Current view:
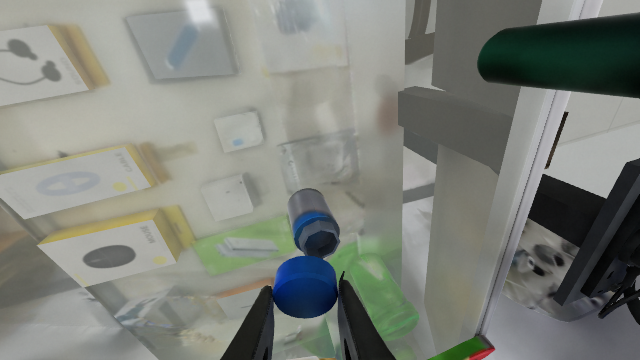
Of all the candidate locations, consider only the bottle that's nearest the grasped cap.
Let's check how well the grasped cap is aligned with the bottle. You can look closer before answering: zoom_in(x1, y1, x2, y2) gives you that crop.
zoom_in(230, 210, 360, 340)
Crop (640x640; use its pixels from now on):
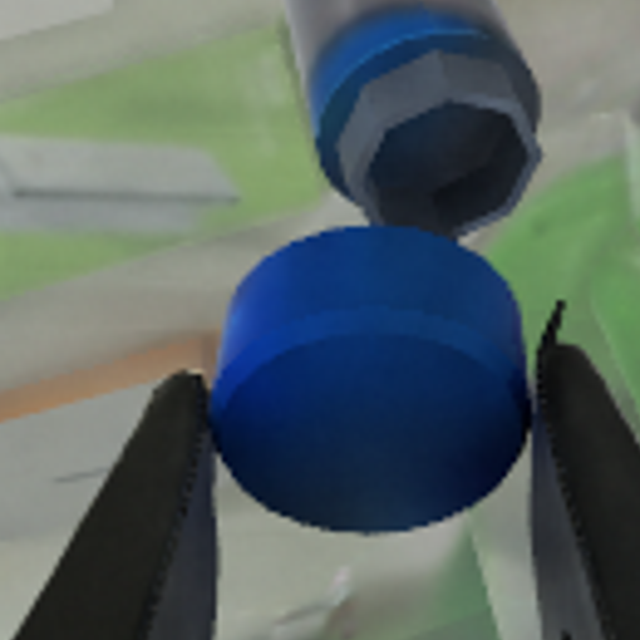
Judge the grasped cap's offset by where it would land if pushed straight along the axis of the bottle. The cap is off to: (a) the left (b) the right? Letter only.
a
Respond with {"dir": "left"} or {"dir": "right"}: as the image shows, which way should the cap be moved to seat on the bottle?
{"dir": "right"}
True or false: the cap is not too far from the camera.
True
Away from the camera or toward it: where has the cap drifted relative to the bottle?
Toward it
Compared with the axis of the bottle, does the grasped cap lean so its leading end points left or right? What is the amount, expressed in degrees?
right, 12°
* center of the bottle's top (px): [446, 170]
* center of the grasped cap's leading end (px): [373, 336]
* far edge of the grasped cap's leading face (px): [404, 433]
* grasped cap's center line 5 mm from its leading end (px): [372, 386]
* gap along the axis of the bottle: 19 mm
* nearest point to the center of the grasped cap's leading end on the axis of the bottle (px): [498, 313]
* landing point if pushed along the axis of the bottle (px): [338, 187]
